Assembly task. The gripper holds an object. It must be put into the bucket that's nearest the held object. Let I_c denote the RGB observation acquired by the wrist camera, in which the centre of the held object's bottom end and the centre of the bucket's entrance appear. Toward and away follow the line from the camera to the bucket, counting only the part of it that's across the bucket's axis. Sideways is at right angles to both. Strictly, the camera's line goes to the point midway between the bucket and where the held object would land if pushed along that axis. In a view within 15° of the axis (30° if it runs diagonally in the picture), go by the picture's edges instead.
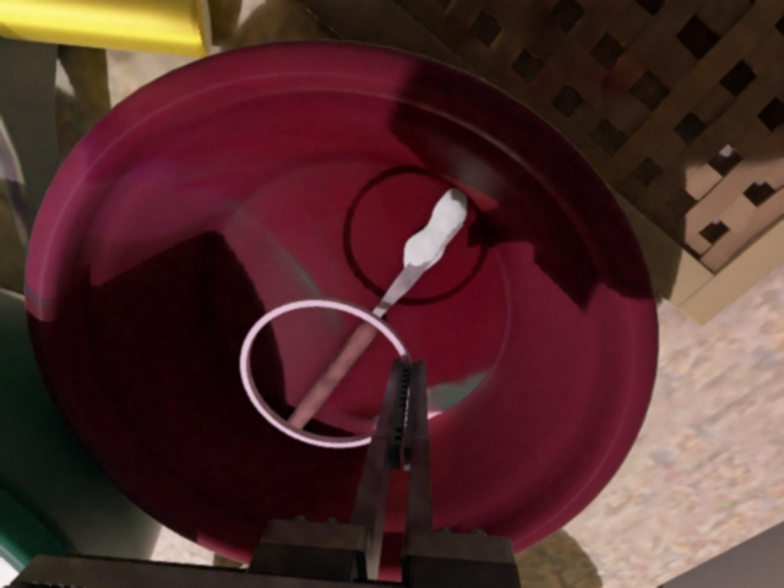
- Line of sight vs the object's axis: 39 degrees
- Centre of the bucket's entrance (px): (325, 393)
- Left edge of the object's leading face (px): (245, 344)
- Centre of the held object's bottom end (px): (328, 375)
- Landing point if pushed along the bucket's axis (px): (329, 371)

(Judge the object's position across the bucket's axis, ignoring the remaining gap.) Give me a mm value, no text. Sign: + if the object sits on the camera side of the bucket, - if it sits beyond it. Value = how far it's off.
14.4
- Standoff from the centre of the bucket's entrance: 3.6 mm
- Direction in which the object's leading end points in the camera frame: [0.10, -0.40, 0.91]
